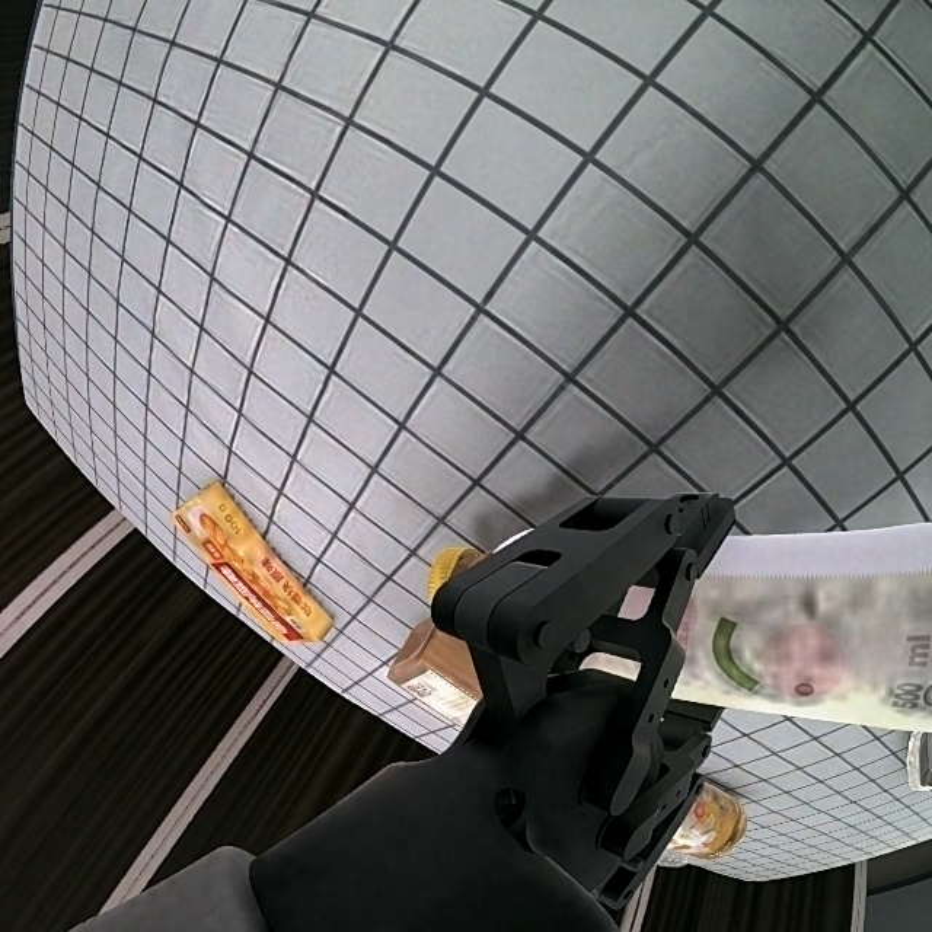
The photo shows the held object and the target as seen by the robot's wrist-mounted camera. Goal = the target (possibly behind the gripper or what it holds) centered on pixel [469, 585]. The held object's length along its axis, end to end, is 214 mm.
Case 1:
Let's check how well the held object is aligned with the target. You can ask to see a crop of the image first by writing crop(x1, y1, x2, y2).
crop(320, 400, 710, 790)
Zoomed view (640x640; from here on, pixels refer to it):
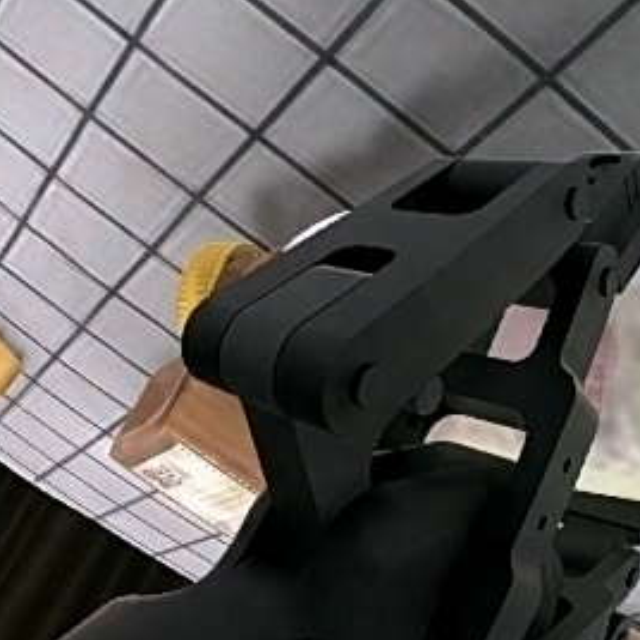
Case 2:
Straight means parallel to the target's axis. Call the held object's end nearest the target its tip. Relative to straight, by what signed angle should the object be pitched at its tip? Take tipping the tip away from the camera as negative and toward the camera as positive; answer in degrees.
+17.1°
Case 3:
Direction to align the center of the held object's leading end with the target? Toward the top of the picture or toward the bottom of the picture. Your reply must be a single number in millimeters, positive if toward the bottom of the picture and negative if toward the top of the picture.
-1.8
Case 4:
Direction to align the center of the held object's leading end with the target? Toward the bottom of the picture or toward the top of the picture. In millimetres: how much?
up, 1.8 mm
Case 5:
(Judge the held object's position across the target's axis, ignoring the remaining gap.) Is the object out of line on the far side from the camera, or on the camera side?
On the camera side, 11.1 mm.
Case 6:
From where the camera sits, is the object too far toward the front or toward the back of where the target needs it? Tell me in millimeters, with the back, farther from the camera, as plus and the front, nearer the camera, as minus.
-11.1 mm
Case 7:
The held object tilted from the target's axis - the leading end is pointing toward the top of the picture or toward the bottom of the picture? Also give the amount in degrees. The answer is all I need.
up, 4.4 deg
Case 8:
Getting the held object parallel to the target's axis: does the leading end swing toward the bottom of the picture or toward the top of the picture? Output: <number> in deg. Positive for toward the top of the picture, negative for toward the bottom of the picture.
-4.4
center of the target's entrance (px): (244, 305)
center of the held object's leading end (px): (247, 311)
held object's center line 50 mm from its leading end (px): (389, 333)
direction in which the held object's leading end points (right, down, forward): [-0.71, 0.06, 0.70]
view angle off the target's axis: 63.3 deg
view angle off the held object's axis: 46.6 deg
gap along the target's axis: 6.7 mm
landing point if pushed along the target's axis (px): (227, 310)
